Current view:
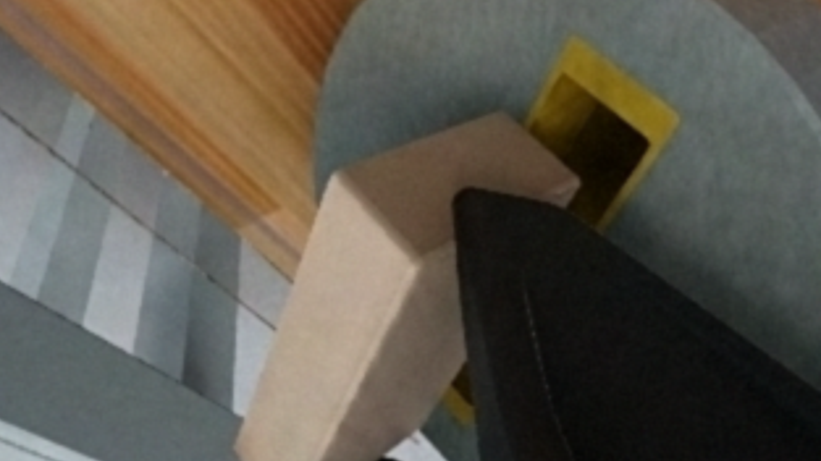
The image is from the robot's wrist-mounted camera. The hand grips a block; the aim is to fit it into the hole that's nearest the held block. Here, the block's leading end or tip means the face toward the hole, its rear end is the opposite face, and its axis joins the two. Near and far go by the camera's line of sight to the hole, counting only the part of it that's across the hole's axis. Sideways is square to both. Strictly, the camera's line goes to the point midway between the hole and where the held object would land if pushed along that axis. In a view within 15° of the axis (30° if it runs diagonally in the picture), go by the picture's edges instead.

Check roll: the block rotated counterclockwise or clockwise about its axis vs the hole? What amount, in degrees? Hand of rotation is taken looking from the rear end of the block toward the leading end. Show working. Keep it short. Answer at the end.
Across its leading end, its midline runs from [427, 256] to [491, 326]
Matched to the hole, that would run from [427, 256] to [491, 325]
So it's rolled about 1° clockwise
So: Clockwise, 1°
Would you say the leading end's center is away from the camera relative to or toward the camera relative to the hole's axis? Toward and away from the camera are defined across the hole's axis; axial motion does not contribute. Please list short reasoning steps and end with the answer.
Leading end at [458, 290], hole at [510, 263]
Gap along the axis ≈ 6.6 mm
Pushed straight in, it lands at [487, 273]
Its miss has a component of 24.9 px away from the camera
Scale that way ≈ 4.62 px/mm
Offset = 24.9 / 4.62 = 5.4 mm
So: Away
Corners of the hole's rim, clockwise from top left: [561, 70], [654, 143], [471, 408], [414, 342]
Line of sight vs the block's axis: 50°
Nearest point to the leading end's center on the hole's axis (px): [481, 280]
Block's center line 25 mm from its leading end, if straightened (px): [323, 368]
